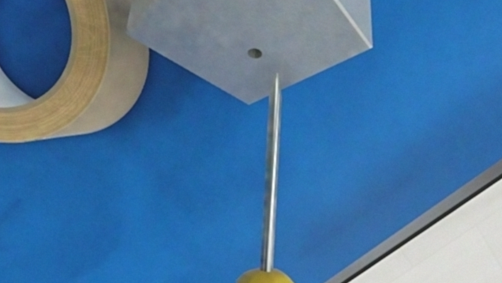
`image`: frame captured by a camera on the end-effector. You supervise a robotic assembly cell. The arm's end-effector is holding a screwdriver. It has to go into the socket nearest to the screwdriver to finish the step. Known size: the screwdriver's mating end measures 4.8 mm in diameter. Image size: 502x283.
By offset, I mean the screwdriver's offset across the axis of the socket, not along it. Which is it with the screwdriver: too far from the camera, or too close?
Too far from the camera, 2 mm.
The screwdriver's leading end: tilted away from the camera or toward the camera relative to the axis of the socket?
toward
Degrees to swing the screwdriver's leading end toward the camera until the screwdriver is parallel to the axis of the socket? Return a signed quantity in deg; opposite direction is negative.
-12.2
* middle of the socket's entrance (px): [254, 53]
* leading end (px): [276, 73]
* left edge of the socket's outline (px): [247, 52]
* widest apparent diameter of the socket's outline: 15 px
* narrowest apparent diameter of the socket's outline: 10 px
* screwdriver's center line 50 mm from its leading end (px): [269, 203]
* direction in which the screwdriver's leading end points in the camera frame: [0.06, -1.00, 0.03]
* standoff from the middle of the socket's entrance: 7 mm
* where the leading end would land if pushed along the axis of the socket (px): [277, 58]
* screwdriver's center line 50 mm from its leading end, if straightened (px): [271, 201]
